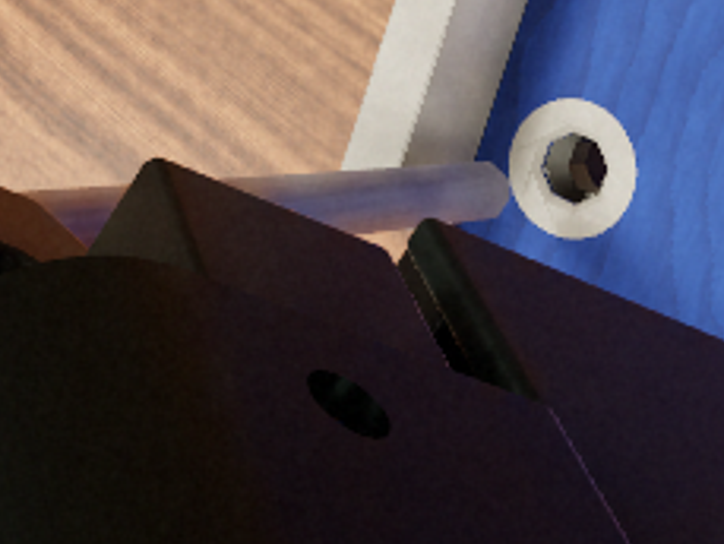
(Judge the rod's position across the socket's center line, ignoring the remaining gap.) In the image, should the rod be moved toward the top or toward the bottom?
Top
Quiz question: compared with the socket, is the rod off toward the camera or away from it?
Away from it
